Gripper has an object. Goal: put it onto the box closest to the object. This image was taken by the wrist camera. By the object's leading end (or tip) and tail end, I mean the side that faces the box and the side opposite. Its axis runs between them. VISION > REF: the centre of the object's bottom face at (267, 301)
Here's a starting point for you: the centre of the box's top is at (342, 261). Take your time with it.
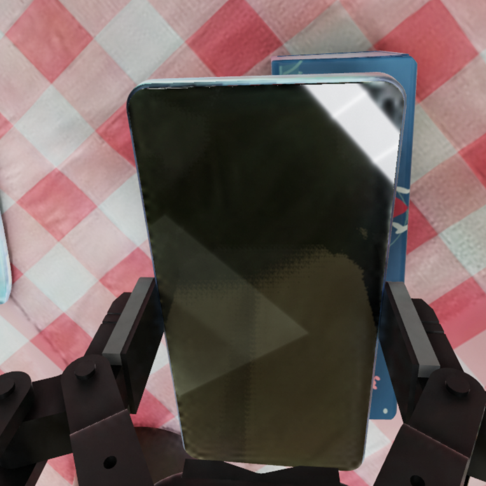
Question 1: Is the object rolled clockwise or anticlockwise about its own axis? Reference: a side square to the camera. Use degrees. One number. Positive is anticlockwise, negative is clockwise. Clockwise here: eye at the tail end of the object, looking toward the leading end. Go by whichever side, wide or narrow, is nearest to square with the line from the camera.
2
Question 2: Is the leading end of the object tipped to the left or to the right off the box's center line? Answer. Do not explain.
right
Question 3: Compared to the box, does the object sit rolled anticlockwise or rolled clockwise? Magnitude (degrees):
clockwise, 1°
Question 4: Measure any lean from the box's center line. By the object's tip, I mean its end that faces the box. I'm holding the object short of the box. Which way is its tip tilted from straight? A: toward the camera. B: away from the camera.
A
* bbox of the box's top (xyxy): [274, 53, 418, 422]
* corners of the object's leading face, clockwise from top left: (129, 78), (403, 70), (363, 454), (183, 444)
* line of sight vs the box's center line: 30°
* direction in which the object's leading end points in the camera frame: [0.09, -0.40, 0.91]
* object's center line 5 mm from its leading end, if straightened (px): (267, 310)
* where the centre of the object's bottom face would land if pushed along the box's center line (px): (268, 264)
